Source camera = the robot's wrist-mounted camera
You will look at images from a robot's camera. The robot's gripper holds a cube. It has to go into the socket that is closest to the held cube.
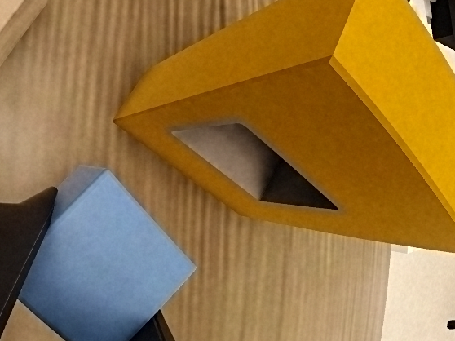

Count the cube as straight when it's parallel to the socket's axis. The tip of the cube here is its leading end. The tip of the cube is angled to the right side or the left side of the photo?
It is angled to the right side.
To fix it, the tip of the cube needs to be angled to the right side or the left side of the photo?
It needs to be angled to the left side.
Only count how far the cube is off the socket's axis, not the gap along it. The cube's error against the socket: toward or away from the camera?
Toward
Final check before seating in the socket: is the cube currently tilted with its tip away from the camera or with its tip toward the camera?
It is tilted with its tip 6° away from the camera.
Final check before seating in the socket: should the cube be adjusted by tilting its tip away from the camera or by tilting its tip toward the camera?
It should be adjusted by tilting its tip 6° toward the camera.
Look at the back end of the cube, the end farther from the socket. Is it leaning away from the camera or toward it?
Toward it
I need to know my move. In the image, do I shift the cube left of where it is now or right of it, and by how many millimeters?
Right of it, 19.2 mm
